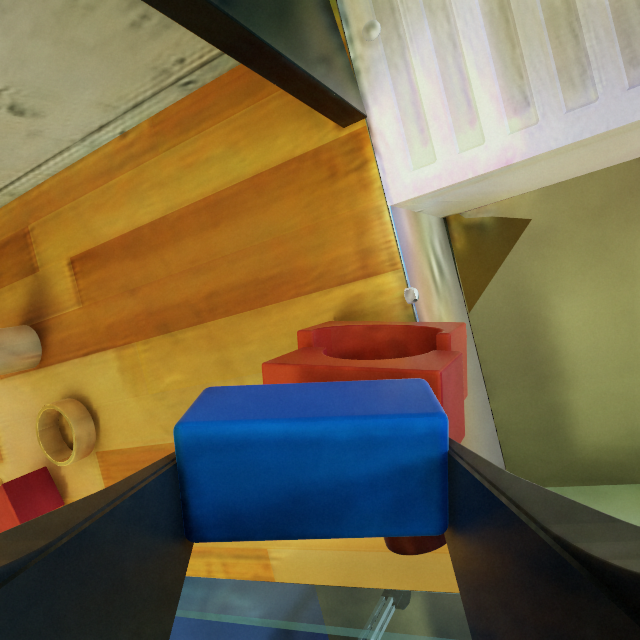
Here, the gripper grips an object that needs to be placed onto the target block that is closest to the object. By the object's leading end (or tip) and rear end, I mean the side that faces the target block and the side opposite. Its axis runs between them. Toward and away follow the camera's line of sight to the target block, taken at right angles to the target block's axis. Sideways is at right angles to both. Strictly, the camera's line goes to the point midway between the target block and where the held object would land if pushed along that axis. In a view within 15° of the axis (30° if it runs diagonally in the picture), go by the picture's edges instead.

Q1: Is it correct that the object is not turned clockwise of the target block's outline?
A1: No
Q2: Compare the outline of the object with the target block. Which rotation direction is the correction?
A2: Counterclockwise
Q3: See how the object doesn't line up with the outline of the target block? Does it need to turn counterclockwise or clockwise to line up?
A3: counterclockwise
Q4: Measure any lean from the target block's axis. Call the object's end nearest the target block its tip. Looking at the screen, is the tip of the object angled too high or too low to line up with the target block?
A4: Too high
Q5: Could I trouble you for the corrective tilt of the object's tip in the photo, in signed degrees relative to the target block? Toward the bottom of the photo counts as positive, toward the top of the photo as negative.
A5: +18°
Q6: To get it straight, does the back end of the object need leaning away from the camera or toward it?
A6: Away from the camera
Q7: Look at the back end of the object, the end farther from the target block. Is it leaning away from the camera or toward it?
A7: Toward it
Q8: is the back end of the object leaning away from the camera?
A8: no
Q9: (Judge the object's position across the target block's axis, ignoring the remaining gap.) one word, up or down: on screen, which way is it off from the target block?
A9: up
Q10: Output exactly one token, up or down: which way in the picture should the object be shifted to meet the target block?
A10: down
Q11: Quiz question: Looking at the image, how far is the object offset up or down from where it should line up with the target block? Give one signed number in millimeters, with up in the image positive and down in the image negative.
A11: +0.6 mm
